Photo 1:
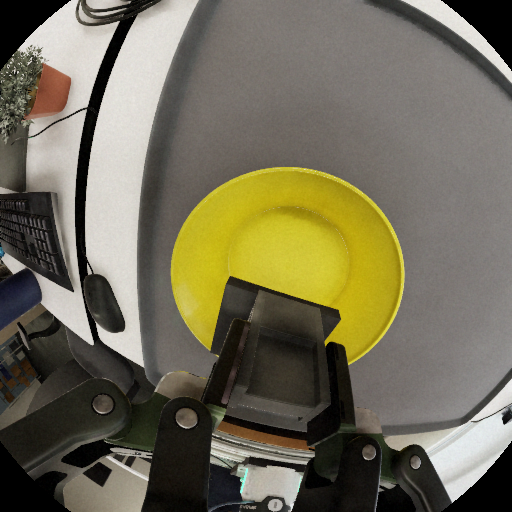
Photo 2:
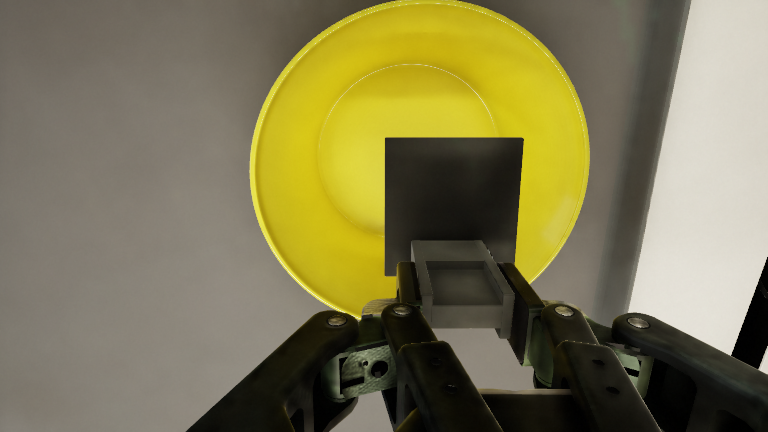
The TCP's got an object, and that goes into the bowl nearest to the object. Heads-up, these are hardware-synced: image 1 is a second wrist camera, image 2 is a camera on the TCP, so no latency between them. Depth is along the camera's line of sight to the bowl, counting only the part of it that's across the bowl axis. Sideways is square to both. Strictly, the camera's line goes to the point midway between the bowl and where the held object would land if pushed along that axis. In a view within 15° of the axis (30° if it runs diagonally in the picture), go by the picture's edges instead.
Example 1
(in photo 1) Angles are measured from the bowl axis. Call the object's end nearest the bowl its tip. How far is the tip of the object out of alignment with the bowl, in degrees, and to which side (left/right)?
2 degrees, left
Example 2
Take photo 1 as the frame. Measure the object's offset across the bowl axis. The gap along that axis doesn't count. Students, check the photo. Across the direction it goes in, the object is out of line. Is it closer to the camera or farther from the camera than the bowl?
Farther
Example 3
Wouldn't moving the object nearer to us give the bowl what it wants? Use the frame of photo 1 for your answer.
Yes
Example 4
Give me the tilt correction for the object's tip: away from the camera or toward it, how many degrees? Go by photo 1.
Away from the camera, 4°
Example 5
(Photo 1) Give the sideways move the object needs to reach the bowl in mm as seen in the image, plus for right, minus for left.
+7.9 mm
